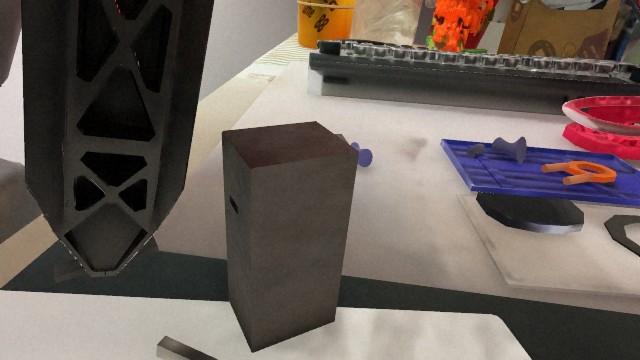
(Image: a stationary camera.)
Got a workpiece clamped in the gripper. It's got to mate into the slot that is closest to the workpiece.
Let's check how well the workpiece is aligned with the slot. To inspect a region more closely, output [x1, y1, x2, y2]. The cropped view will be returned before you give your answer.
[0, 30, 300, 330]
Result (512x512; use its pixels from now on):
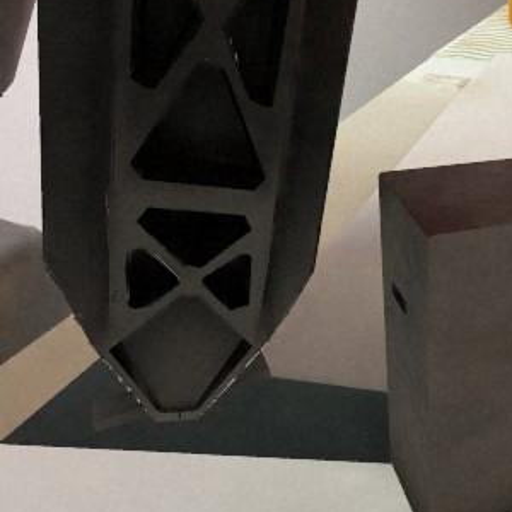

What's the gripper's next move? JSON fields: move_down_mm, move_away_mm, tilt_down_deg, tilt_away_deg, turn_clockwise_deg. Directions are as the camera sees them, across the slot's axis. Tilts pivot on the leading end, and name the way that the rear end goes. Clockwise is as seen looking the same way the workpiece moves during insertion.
{"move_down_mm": -6.0, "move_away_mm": -7.7, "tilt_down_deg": -5, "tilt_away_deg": -2, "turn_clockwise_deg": 7}

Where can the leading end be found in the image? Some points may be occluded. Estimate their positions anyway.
(267, 363)

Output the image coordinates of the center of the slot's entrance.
(398, 297)

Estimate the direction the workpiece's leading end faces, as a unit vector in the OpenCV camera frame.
[0.87, -0.26, 0.43]

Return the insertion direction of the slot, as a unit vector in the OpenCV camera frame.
[0.87, -0.16, 0.46]

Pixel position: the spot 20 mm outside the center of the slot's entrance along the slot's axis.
(266, 323)

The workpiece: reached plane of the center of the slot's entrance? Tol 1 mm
no

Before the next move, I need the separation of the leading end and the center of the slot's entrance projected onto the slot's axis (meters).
0.0205 m

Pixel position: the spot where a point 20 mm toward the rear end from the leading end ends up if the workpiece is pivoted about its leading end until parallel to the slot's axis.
(117, 397)

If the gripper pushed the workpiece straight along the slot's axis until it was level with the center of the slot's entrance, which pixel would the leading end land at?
(395, 335)

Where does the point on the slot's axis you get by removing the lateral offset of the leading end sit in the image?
(262, 324)
